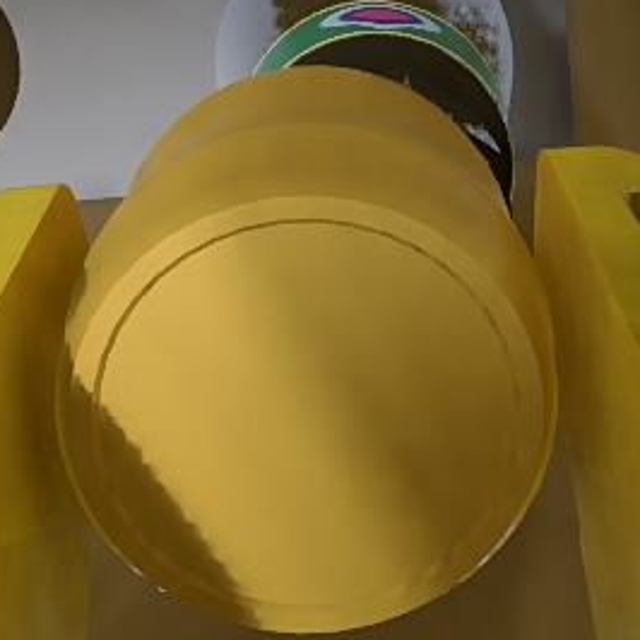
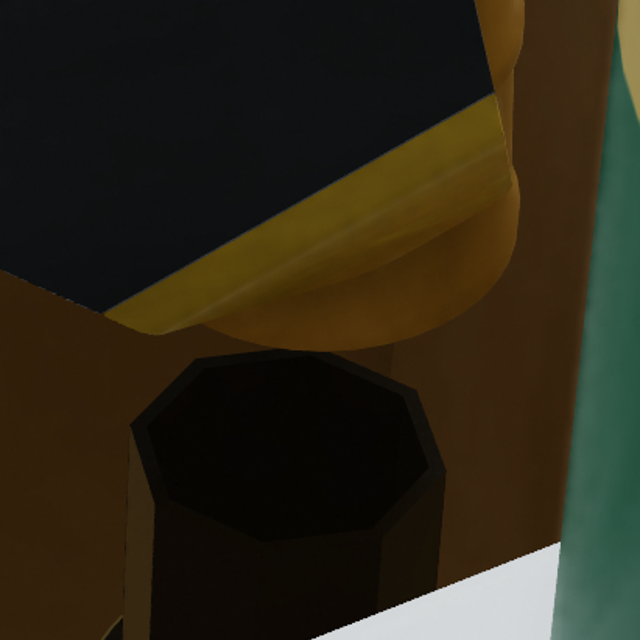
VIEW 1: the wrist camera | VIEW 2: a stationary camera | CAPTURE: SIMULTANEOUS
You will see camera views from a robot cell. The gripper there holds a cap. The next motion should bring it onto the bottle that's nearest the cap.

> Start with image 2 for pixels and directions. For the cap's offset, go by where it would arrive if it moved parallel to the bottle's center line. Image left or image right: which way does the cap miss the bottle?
Image right
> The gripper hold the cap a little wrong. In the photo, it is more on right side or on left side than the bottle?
Right side
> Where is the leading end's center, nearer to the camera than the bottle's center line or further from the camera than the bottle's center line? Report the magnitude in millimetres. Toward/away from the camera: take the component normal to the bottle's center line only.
Further, 6.7 mm
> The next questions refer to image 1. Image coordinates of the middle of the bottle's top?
(385, 228)
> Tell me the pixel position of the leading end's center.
(316, 256)
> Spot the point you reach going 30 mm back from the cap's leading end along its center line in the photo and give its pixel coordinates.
(309, 398)
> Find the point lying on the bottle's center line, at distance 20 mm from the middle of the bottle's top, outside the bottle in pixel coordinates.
(391, 282)
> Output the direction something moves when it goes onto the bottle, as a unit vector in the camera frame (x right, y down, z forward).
[-0.05, -0.20, 0.98]
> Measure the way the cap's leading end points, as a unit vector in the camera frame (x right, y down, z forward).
[-0.05, -0.25, 0.97]
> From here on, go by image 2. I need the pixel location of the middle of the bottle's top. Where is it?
(287, 446)
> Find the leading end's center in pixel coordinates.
(324, 224)
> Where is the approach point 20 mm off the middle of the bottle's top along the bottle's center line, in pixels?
(298, 274)
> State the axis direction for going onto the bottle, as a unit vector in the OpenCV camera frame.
[0.00, 0.74, 0.67]
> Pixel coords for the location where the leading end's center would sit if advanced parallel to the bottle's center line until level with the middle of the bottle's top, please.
(313, 398)
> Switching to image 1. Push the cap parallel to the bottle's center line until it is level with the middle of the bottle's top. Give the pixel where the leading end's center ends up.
(321, 205)
